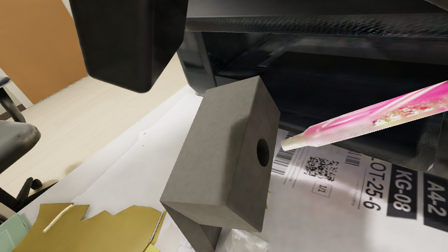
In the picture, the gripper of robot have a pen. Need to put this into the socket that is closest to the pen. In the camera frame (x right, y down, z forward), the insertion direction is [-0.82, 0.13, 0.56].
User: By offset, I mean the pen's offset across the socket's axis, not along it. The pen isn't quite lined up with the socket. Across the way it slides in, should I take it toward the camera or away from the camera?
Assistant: away

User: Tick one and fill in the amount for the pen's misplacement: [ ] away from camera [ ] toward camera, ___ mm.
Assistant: Toward camera, 3 mm

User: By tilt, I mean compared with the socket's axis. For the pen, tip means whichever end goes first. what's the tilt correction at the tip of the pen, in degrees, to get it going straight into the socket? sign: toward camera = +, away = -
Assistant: +3°

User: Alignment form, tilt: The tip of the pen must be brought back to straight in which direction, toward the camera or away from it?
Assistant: The tip must be brought back 3° toward the camera.

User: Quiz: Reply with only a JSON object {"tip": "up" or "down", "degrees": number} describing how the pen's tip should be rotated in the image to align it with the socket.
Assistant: {"tip": "up", "degrees": 12}

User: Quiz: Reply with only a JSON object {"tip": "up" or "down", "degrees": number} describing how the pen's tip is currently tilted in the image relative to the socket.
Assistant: {"tip": "down", "degrees": 12}
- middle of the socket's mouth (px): (263, 152)
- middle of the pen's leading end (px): (283, 145)
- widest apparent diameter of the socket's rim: 29 px
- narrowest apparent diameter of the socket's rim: 12 px
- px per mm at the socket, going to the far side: 0.8
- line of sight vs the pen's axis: 68 degrees
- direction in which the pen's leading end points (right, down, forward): [-0.76, 0.33, 0.56]
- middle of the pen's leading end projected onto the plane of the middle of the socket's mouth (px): (260, 147)
